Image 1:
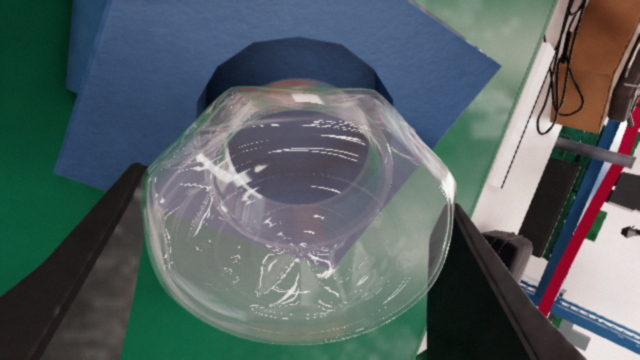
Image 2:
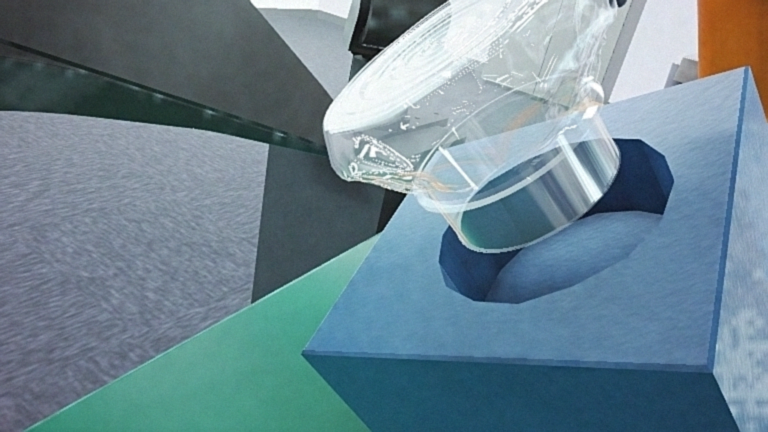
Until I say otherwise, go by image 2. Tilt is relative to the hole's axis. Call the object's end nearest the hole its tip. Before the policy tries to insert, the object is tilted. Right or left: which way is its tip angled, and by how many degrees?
Right, 3 degrees
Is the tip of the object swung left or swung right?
It's swung right.
